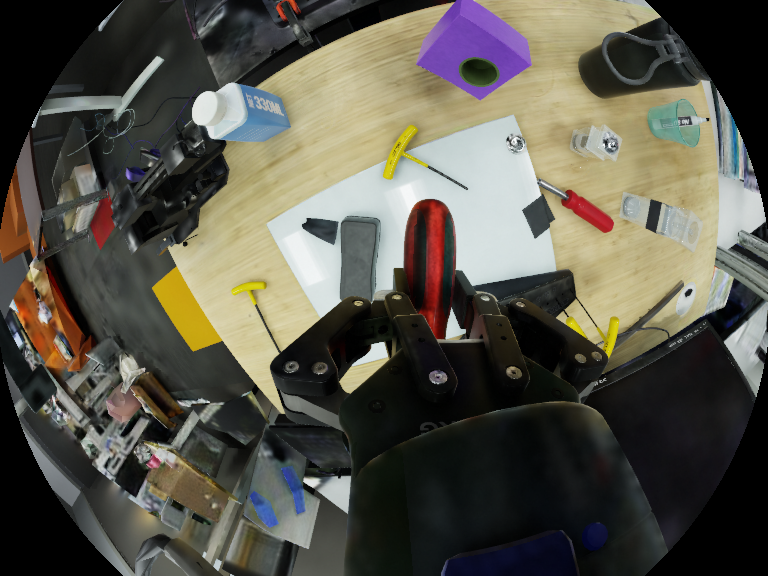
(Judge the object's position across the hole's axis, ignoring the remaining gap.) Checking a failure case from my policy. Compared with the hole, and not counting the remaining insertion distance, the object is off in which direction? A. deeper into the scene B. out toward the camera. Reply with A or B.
B
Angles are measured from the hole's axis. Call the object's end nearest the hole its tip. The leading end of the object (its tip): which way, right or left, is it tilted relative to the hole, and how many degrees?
Left, 10°
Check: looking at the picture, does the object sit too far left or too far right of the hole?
Too far left
